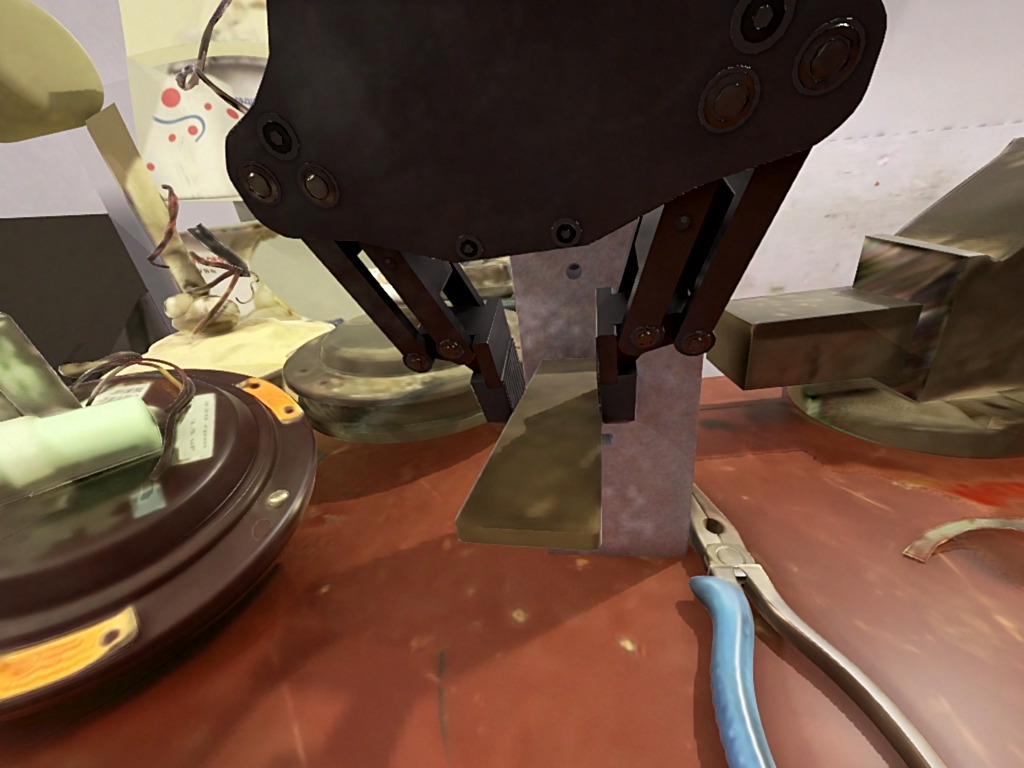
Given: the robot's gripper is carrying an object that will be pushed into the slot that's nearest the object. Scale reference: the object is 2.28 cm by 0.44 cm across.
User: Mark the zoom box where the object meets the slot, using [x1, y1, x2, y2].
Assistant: [470, 320, 720, 570]
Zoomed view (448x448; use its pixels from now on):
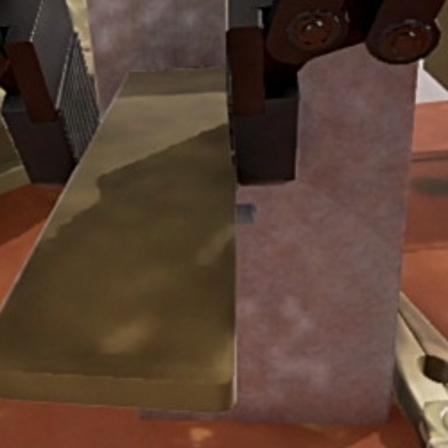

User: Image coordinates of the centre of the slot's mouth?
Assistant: [196, 78]

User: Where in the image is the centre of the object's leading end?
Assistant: [181, 77]

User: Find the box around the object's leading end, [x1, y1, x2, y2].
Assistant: [127, 65, 236, 89]

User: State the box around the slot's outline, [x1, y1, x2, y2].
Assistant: [139, 62, 253, 94]

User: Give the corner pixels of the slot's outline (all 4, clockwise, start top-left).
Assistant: [139, 70], [253, 62], [253, 87], [141, 94]

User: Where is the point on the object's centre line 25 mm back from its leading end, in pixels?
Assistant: [170, 116]

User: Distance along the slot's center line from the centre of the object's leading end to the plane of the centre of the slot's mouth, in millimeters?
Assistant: 3.1 mm

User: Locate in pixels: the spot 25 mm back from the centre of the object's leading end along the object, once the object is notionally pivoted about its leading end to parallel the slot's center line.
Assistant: [180, 132]

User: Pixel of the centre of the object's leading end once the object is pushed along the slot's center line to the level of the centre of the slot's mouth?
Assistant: [181, 72]

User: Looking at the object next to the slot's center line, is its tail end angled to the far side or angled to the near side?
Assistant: near side

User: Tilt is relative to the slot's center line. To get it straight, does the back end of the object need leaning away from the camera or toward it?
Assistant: Away from the camera

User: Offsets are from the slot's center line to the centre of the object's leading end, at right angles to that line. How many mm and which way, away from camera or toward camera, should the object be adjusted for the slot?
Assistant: 1.6 mm away from the camera.

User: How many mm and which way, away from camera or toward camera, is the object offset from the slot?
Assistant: 1.6 mm toward the camera.

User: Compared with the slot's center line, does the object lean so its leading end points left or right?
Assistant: right

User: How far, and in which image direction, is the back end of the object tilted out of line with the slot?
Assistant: 4° to the left

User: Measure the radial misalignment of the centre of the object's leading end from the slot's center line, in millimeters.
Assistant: 3.5
